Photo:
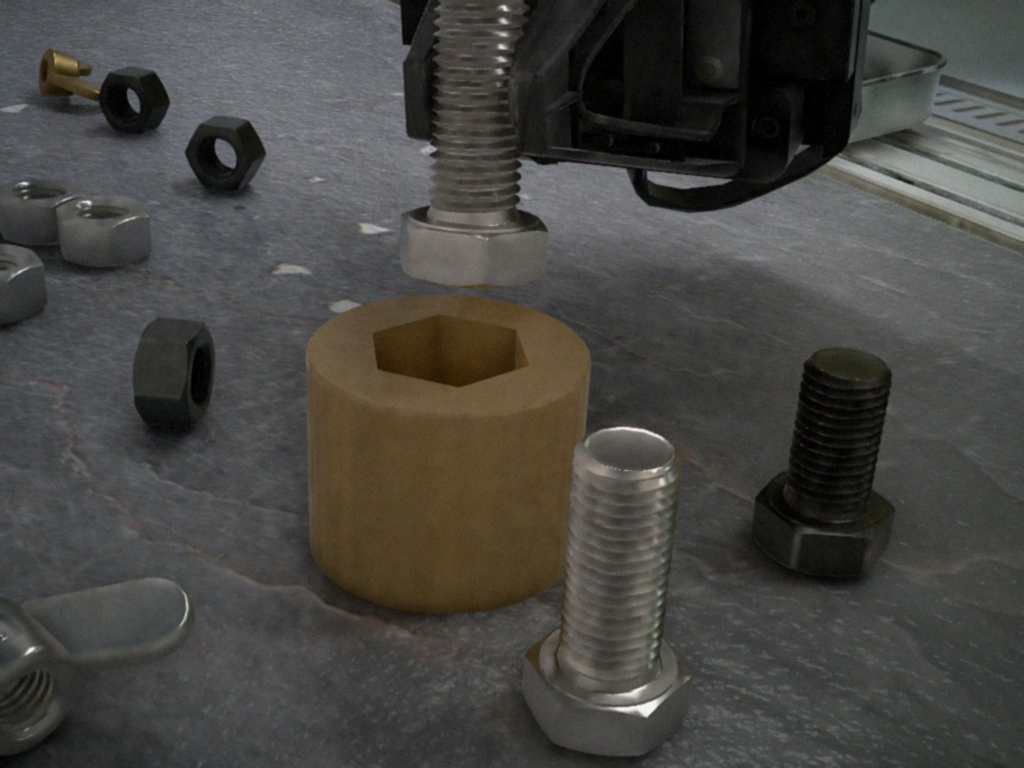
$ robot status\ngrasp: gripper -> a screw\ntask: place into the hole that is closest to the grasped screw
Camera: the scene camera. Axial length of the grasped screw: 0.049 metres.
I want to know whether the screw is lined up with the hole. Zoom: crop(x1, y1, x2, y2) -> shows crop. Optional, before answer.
crop(270, 0, 850, 580)
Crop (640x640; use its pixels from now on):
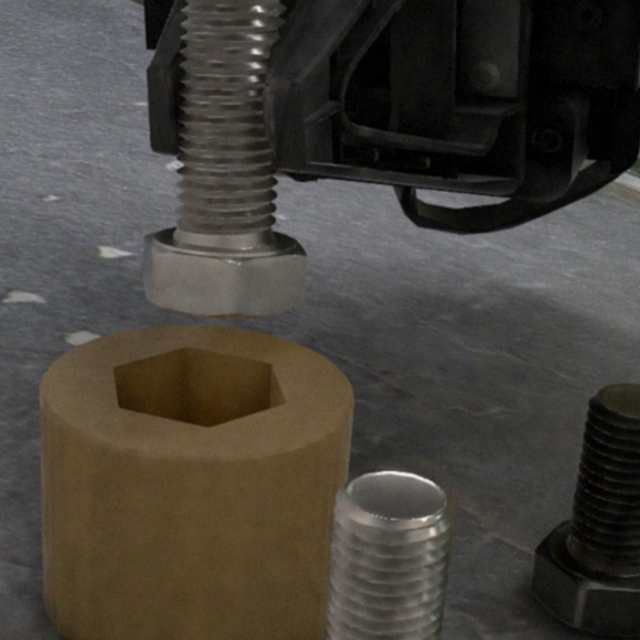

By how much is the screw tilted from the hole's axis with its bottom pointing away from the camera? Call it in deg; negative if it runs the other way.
-8

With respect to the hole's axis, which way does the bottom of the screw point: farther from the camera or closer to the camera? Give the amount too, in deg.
8 deg closer

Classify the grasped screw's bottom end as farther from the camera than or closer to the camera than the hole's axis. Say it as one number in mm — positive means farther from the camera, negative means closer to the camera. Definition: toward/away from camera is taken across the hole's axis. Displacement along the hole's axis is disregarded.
-3.6

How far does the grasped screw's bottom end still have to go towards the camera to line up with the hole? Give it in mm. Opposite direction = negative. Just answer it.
-3.6

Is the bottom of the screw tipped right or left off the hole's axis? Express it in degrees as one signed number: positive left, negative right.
0

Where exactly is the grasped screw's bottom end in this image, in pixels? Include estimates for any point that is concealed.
(222, 300)

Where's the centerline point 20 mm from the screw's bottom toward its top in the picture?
(227, 174)

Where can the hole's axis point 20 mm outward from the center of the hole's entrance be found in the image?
(201, 271)

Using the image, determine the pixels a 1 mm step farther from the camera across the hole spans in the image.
2.6

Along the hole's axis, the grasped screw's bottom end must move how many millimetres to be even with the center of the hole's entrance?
16.6 mm

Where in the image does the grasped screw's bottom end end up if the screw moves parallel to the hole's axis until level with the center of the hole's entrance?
(218, 395)
